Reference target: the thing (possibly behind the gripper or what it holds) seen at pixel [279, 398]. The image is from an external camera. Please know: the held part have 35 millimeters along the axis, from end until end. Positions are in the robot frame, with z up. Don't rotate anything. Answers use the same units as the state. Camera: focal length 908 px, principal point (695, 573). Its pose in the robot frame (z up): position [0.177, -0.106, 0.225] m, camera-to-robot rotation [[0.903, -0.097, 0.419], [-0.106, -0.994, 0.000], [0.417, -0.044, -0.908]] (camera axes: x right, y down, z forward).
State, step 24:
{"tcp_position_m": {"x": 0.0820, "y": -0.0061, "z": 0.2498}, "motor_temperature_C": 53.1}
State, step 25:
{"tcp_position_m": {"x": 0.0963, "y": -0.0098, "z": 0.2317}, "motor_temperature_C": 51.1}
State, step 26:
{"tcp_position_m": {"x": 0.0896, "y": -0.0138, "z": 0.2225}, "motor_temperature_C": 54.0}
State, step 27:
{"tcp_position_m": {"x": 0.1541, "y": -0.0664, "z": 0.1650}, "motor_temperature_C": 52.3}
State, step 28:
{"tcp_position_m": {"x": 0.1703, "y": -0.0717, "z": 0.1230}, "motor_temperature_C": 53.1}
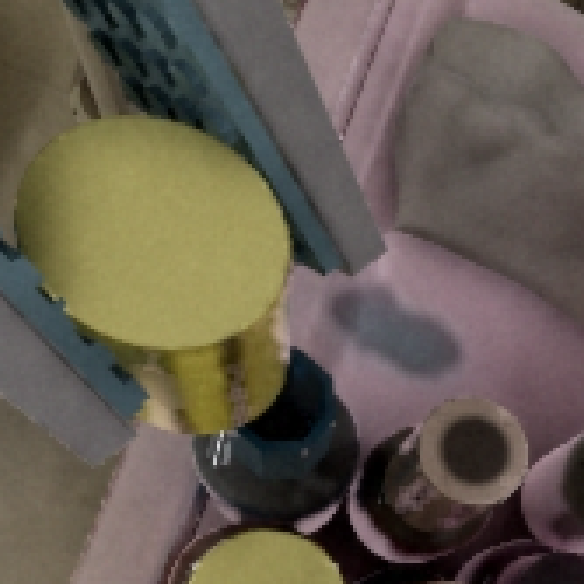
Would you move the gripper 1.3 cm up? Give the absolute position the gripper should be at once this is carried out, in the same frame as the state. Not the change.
{"x": 0.1703, "y": -0.0717, "z": 0.1360}
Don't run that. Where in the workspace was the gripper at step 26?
{"x": 0.0896, "y": -0.0138, "z": 0.2225}
